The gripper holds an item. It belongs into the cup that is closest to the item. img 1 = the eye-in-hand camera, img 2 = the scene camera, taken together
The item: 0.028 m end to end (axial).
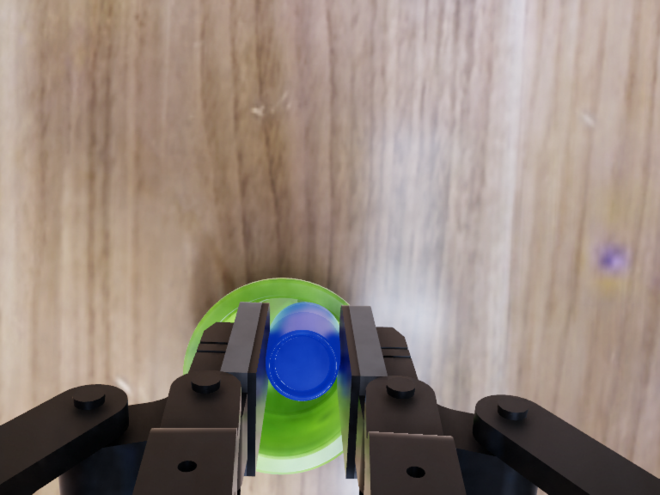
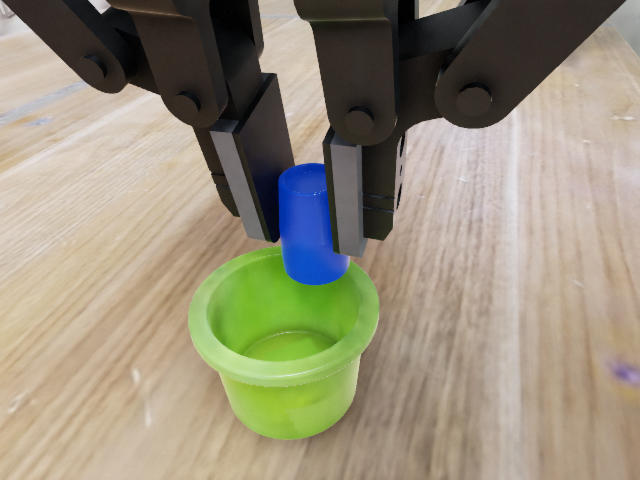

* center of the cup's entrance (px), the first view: (281, 377)
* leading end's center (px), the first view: (305, 337)
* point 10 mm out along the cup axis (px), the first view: (279, 386)
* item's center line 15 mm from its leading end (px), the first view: (303, 351)
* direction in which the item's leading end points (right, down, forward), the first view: [-0.01, -0.09, 1.00]
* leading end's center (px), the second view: (316, 263)
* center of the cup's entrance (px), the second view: (284, 299)
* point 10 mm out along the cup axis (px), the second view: (281, 271)
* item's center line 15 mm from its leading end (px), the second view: (313, 220)
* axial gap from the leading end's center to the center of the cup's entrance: 5 mm
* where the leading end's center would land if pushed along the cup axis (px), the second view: (317, 277)
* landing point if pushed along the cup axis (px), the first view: (305, 334)
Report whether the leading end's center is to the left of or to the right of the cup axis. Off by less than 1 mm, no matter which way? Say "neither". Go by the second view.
right
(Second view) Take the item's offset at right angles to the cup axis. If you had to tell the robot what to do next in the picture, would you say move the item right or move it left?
I'd say move it left.
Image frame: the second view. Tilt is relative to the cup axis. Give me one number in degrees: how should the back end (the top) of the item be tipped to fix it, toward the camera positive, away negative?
-2.6°
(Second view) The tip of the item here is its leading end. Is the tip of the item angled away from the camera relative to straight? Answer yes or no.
yes
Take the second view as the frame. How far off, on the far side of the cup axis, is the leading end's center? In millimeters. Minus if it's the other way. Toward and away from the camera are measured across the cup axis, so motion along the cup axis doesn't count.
8
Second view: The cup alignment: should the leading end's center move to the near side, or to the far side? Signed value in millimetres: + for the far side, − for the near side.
-8
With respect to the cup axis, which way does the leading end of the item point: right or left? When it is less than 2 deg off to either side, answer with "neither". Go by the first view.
neither
